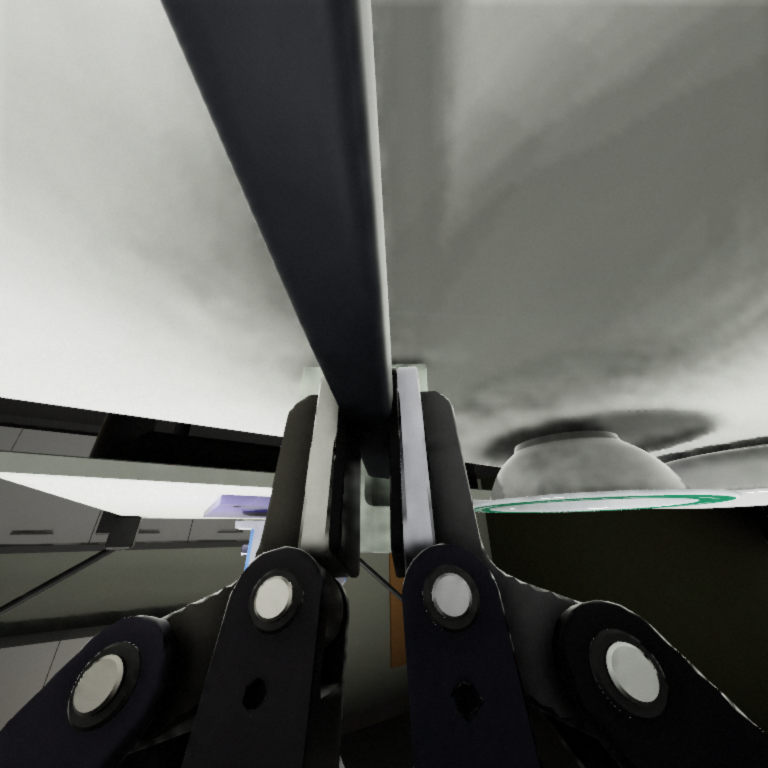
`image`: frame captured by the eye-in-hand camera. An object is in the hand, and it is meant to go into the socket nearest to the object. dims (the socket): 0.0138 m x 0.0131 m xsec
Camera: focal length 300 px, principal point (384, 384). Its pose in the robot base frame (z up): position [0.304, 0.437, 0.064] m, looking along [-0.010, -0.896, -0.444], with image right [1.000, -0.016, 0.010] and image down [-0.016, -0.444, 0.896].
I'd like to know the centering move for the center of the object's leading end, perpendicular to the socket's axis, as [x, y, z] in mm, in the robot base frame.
[-0.2, 0.0, 5.0]
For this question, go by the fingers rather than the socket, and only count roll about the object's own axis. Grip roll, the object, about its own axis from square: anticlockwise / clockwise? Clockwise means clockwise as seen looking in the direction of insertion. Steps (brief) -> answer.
Across its leading end, its midline runs from (368, 464) to (396, 466)
Square in the fingers, that would run from (368, 466) to (396, 464)
So it's rolled about 8° clockwise
=> clockwise
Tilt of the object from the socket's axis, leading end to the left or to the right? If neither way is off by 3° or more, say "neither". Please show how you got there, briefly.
Leading end at (382, 465)
50 mm back along its center line: (362, 384)
If it were straight, that would be at (355, 408)
The difference has a component of 5.9 px to the right
At about 5.55 px/mm, that's 5.9 / 5.55 = 1.1 mm
Its rear end leans asin(1.1 / 50) = 1° that way, so its leading end points to the left
=> neither
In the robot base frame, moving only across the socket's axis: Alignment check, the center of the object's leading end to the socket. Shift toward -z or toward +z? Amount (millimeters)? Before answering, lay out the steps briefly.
Move to the right ≈ -0.2 mm, along [1.00, 0.07, 0.01]
Move toward the bottom of the picture ≈ 5.0 mm, along [-0.01, 0.00, 1.00]
z: -0.2 × 0.01 + 5.0 × 1.0 = 5.0 mm
=> 5.0 mm +z
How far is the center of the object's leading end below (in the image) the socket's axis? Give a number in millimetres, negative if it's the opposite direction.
-5.0
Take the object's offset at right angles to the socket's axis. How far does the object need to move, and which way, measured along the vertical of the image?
5.0 mm toward the bottom
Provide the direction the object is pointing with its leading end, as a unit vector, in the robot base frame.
[0.05, -0.99, 0.09]
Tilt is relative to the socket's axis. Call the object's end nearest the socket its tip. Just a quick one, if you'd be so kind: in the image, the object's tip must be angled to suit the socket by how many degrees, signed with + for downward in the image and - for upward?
-5°
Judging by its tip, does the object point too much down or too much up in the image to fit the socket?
down
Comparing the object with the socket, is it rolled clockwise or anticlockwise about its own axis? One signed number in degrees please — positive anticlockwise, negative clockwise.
-5
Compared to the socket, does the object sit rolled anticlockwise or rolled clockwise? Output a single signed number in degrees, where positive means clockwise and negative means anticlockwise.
5
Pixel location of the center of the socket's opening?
(384, 486)
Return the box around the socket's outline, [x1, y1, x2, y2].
[364, 466, 404, 506]
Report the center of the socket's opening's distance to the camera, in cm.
11.0 cm
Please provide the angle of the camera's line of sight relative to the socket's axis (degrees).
9
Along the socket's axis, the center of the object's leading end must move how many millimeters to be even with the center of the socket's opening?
Unclear from nearly end-on: about 2 to 14 mm. A side view would help.
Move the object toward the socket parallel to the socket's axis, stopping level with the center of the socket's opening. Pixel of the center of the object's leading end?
(384, 471)
